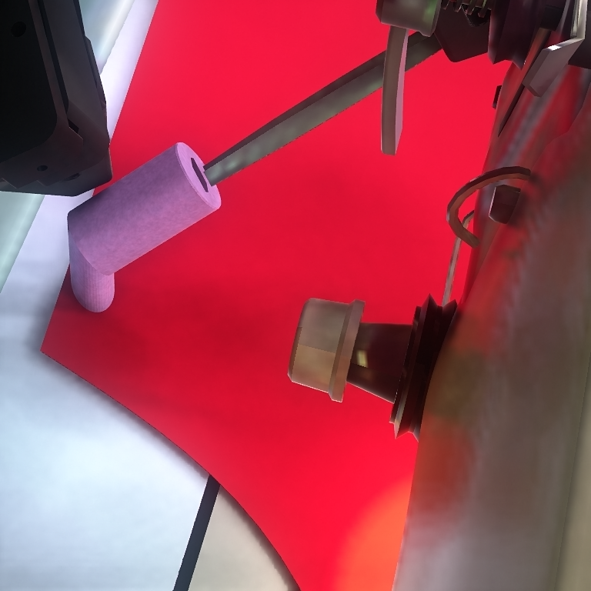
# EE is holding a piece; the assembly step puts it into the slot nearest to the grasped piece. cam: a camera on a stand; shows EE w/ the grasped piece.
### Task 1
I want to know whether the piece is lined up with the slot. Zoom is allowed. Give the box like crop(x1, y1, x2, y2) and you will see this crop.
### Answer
crop(170, 90, 320, 240)
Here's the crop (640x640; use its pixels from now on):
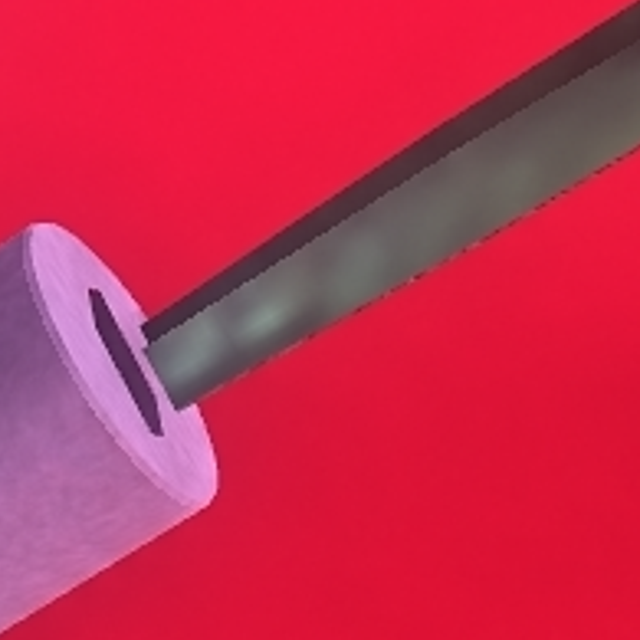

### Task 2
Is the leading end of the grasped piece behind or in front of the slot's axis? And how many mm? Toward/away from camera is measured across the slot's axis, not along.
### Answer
in front, 1.8 mm

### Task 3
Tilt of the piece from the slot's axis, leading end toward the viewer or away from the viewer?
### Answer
toward

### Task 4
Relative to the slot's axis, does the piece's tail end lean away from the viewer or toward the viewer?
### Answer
away

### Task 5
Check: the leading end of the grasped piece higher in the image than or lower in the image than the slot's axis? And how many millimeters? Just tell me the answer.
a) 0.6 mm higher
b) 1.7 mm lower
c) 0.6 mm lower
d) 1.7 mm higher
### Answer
b
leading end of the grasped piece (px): (155, 371)
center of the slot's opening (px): (125, 361)
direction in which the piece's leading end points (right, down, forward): [-0.85, 0.51, 0.12]
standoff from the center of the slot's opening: 1.9 mm
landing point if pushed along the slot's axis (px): (132, 385)
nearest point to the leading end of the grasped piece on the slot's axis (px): (148, 347)
